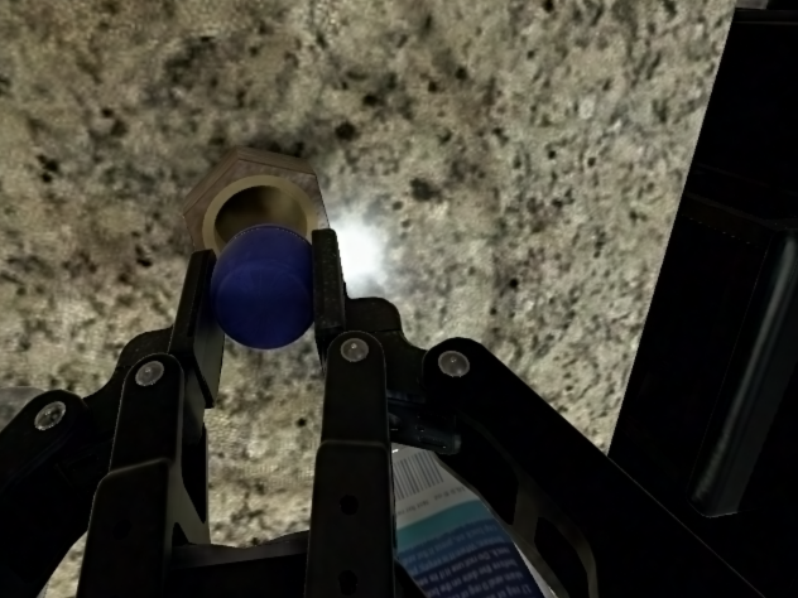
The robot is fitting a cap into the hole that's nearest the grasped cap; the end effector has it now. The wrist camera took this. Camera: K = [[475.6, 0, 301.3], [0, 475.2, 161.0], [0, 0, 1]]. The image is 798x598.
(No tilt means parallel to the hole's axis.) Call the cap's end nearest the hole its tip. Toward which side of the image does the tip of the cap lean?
Right

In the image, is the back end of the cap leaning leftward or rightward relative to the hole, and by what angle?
Leftward, 10°

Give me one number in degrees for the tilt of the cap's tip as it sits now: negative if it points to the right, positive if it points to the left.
-10°

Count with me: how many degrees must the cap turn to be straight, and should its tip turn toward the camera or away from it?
4 degrees, toward the camera.

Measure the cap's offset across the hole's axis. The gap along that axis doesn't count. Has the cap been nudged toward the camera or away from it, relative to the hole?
Away from it

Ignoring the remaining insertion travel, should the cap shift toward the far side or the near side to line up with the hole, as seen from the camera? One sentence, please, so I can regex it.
It should shift toward the near side.

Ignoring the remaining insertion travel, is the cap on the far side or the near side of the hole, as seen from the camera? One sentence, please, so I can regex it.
It is on the far side.
